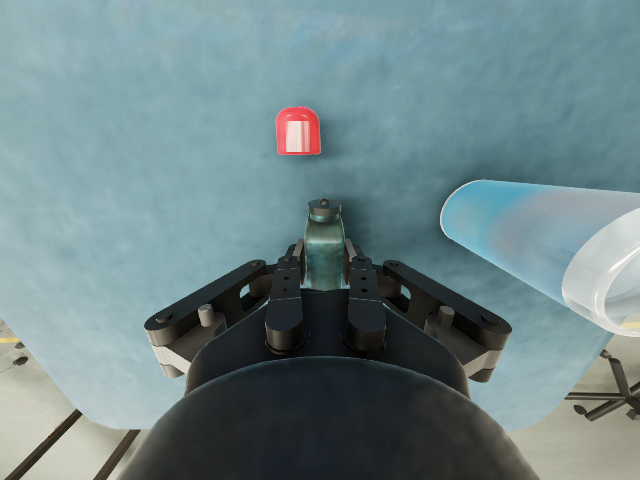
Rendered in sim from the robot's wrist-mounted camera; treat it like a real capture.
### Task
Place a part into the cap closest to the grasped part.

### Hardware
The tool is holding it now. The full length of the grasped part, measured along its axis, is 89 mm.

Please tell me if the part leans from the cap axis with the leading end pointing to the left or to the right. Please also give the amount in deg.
0°
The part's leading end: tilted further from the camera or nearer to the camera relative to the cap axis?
nearer
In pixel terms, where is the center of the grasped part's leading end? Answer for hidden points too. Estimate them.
[324, 198]
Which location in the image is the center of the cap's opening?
[299, 154]
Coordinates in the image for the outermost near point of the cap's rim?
[298, 154]
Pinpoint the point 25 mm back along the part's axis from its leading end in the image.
[324, 230]
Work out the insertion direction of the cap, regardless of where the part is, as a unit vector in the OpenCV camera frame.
[-0.01, -0.90, -0.43]
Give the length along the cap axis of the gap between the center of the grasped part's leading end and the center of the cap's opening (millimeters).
27.7
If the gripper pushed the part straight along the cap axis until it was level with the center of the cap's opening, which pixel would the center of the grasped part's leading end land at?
[324, 154]
